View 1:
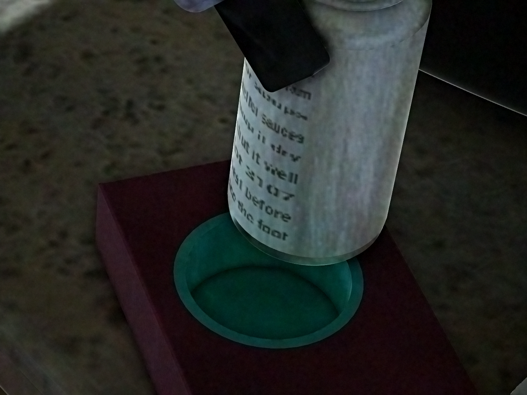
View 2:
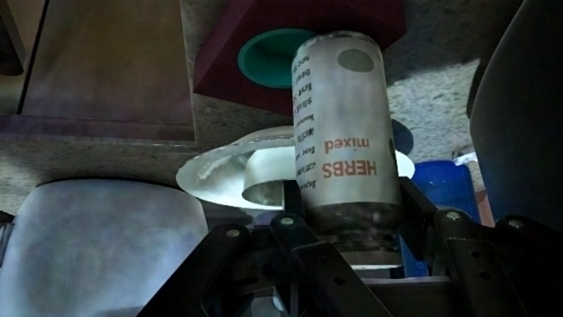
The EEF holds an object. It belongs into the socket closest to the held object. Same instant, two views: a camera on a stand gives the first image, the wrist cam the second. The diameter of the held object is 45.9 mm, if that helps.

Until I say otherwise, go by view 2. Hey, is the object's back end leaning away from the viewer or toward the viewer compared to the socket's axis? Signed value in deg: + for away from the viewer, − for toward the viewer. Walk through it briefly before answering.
If it were straight, the object would be seen about 55° from end-on
It's seen about 55° from end-on
Its back end leans 55 - 55 = 0°
So: 0
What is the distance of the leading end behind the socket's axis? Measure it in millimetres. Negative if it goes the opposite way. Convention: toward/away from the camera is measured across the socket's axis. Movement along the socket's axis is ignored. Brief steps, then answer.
View 2: leading end at (335, 56), socket at (287, 62)
View 1: leading end at (305, 212), socket at (268, 275)
Let g be the gap along the axis, d the offset away from view 2's camera, and s the offset to the right in view 2
s ≈ 25.4 mm
In view 2 it looks -1.8 mm out along the axis: 0.82 g + 0.58 d - 0.04 s = -1.8
In view 1 it looks 7.8 mm across the axis (right is positive): 0.89 d + 0.45 s = 7.8
Solving: g = 1.9 mm, d = -4.1 mm
So: -4.1
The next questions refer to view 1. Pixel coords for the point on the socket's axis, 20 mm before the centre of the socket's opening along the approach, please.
(276, 225)
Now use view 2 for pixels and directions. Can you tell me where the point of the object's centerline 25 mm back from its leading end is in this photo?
(339, 99)
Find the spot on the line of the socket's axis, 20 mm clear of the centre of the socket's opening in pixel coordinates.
(288, 94)
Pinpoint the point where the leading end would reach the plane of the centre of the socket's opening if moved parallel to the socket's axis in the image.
(335, 53)
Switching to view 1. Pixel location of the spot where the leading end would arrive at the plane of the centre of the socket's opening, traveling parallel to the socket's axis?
(304, 217)
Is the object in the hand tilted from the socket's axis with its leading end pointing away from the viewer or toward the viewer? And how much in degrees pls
1° away
